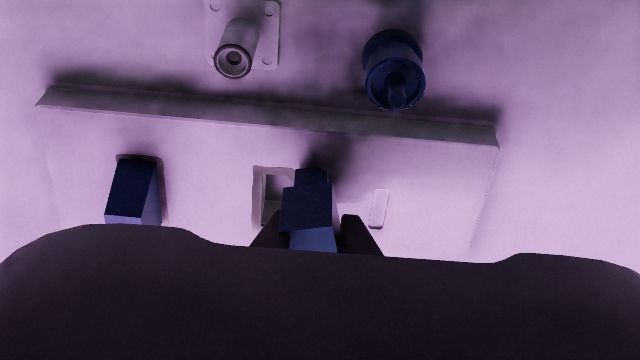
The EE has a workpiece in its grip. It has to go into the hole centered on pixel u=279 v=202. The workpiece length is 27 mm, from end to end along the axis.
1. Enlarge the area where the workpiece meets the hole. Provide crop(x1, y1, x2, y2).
crop(230, 110, 420, 300)
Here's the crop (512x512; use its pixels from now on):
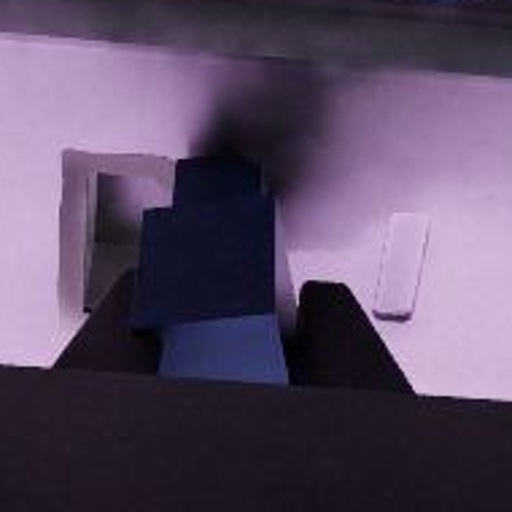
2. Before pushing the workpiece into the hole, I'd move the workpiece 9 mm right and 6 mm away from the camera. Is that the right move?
Not yet. That move goes the wrong way. Shift the workpiece 9 mm left and 6 mm away from the camera. Then slide it straight in.
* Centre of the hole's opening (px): (134, 249)
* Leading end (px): (231, 222)
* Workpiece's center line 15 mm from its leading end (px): (227, 323)
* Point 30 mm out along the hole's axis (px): (103, 468)
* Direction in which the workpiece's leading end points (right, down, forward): [0.02, -0.59, 0.81]
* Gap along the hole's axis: 2 mm
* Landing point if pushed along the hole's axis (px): (232, 209)
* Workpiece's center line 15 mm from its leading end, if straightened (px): (224, 324)
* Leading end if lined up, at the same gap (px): (132, 262)
